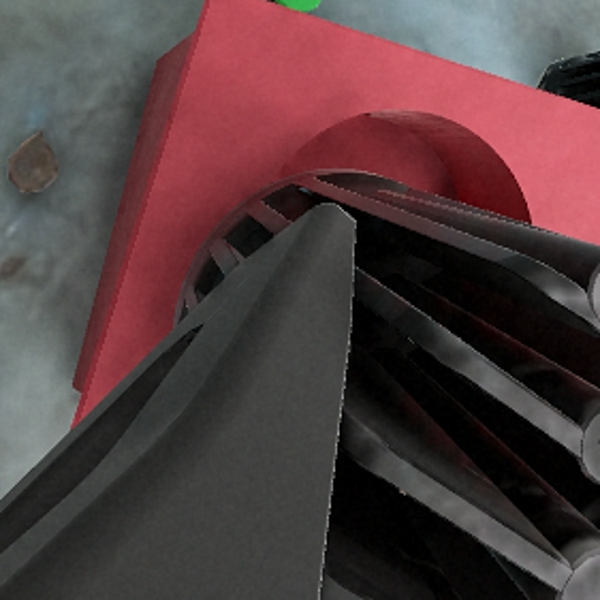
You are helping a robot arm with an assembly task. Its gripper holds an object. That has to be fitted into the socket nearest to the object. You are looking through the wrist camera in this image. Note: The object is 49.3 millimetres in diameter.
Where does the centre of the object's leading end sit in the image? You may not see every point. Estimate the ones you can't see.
(331, 319)
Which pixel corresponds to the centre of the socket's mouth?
(399, 260)
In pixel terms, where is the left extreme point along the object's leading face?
(172, 334)
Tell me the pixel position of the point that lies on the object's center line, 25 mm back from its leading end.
(375, 365)
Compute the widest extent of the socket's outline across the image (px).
310
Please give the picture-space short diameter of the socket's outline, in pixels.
285
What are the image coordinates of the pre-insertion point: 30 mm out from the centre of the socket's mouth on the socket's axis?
(464, 297)
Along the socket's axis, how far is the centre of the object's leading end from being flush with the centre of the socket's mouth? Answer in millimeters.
4.2 mm
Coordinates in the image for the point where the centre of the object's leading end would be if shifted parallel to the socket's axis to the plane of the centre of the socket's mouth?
(326, 313)
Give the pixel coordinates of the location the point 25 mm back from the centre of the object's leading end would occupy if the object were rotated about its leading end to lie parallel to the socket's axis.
(370, 367)
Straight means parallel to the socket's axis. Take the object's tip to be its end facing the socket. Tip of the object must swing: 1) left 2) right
2
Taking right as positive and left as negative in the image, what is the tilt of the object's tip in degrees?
-2°
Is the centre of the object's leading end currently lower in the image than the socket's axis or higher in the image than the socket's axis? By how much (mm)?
8.2 mm lower
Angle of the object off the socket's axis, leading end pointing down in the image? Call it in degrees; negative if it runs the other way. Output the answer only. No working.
0
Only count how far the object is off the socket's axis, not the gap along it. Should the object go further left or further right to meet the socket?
right
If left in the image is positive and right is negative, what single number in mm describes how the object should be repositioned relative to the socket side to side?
-12.9 mm
